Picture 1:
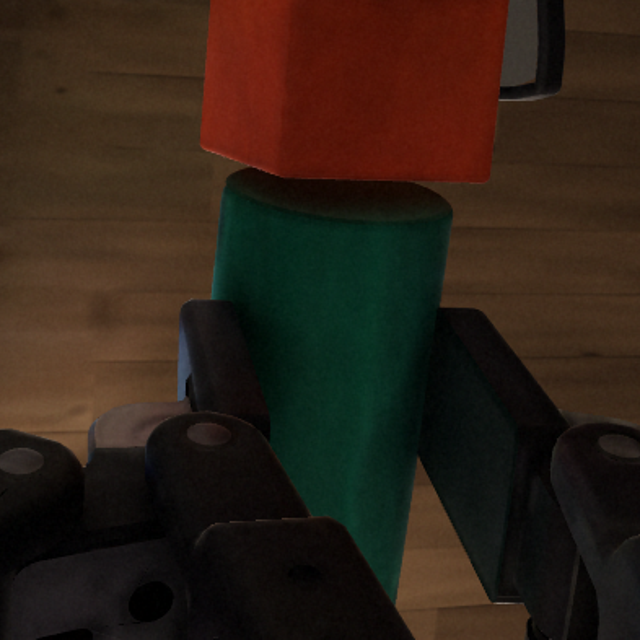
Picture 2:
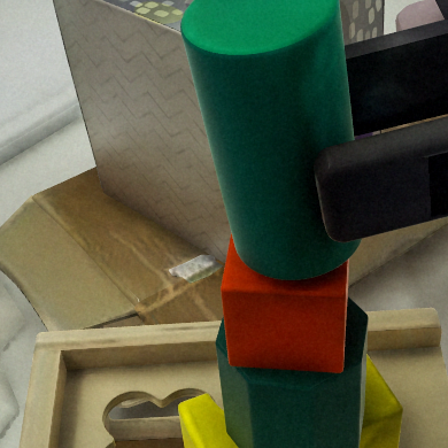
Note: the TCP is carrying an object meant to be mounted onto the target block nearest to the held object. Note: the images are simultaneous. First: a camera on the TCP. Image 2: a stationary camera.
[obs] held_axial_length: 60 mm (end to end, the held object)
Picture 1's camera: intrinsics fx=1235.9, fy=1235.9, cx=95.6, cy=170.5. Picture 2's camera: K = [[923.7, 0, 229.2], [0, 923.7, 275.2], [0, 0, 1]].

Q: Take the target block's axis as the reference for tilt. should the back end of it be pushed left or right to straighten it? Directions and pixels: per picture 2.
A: right
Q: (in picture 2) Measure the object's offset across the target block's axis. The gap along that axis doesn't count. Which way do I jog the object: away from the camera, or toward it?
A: toward
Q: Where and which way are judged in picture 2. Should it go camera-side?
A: Yes.
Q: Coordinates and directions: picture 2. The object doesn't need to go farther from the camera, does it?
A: No, it doesn't.
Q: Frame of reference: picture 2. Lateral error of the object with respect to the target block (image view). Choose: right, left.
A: Right
